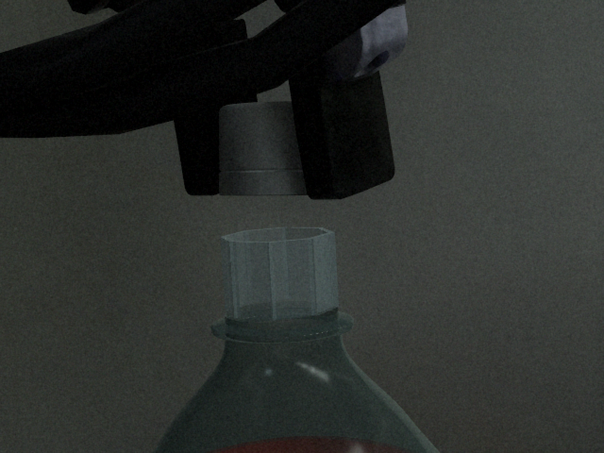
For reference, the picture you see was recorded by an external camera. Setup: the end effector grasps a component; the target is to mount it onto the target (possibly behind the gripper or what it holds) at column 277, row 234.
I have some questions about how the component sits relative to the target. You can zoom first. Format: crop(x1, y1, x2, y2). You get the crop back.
crop(160, 40, 410, 290)
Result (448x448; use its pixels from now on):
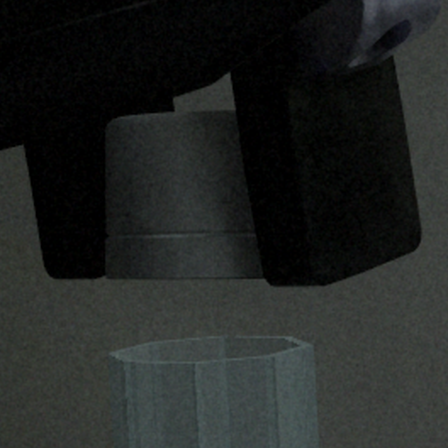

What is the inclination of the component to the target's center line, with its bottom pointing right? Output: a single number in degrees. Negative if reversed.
-2

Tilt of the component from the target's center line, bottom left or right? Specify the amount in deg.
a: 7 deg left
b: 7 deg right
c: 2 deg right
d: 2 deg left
d

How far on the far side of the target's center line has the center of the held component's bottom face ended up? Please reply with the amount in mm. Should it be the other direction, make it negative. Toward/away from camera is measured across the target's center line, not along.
1

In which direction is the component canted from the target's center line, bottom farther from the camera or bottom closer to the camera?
Closer

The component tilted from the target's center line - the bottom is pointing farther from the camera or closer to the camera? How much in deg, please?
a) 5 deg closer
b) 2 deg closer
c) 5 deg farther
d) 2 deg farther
a
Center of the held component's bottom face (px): [230, 278]
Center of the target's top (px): [210, 348]
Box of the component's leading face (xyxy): [105, 276, 354, 280]
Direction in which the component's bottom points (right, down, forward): [0.01, 1.00, 0.03]
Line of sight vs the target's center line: 83 deg
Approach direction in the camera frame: [0.05, 0.99, 0.12]

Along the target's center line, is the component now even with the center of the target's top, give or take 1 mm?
No
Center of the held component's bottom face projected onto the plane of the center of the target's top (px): [234, 346]
